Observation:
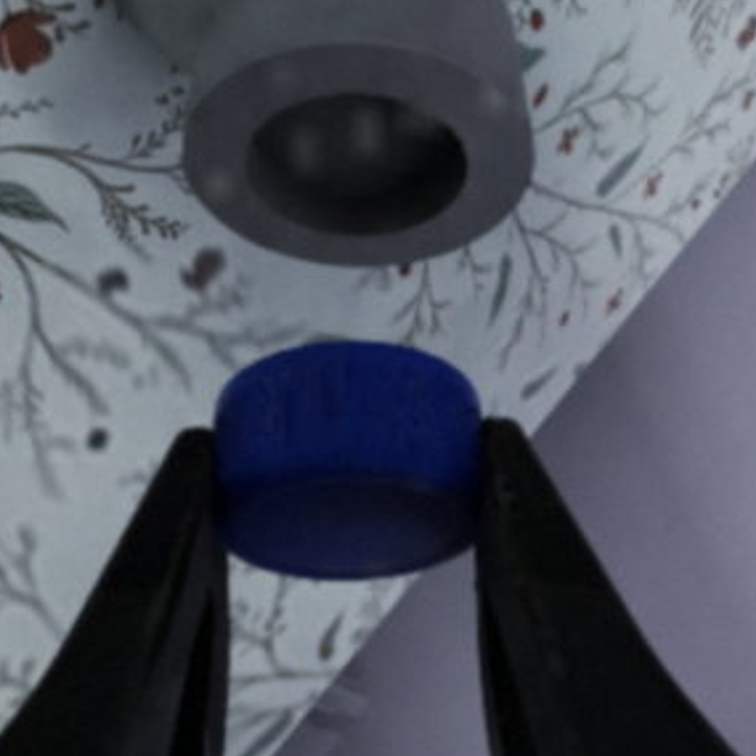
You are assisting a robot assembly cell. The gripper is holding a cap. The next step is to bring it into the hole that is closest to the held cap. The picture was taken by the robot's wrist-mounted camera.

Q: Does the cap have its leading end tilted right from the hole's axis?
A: no
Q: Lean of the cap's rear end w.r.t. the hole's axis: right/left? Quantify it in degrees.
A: 4 deg right
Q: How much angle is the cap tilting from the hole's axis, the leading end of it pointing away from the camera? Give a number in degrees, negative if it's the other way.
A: 5
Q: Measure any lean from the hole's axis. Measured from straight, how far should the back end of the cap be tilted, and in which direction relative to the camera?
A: 5°, away from the camera
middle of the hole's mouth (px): (355, 171)
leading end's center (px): (347, 414)
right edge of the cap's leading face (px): (479, 413)
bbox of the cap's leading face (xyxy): [214, 340, 479, 476]
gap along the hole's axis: 34.9 mm
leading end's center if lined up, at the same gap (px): (346, 412)
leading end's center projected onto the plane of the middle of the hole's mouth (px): (355, 173)
